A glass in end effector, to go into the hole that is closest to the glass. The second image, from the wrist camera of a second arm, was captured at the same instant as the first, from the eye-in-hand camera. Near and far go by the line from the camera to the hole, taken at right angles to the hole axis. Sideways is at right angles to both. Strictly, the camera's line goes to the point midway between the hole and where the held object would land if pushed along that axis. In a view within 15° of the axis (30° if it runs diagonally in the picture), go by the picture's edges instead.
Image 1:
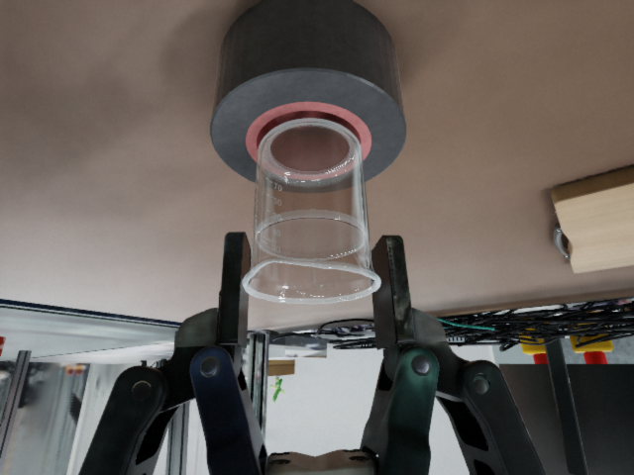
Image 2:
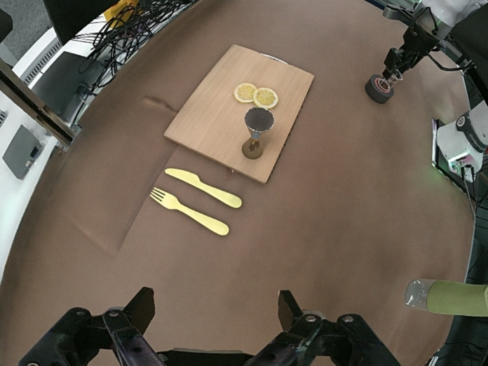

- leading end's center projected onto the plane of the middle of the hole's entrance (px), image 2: (383, 85)
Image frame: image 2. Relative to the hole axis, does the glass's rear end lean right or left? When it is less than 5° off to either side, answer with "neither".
neither
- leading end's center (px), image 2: (383, 85)
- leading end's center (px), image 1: (310, 149)
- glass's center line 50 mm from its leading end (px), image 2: (392, 74)
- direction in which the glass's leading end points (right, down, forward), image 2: [-0.06, 0.26, 0.96]
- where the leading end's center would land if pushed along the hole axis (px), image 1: (310, 144)
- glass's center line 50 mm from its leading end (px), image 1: (311, 261)
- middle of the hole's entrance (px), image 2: (382, 85)
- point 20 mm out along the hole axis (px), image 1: (309, 188)
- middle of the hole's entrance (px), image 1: (308, 147)
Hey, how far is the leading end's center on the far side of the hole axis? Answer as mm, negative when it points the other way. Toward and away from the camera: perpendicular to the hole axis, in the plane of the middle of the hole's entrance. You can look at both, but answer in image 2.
-1.2
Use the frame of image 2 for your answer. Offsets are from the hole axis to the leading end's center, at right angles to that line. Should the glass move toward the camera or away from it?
away
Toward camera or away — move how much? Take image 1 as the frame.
2.0 mm away from the camera.
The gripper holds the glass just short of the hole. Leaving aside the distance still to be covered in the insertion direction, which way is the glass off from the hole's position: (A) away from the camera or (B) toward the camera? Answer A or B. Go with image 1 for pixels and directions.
B
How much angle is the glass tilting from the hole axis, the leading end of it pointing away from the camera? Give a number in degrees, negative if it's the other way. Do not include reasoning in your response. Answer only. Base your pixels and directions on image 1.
1.2
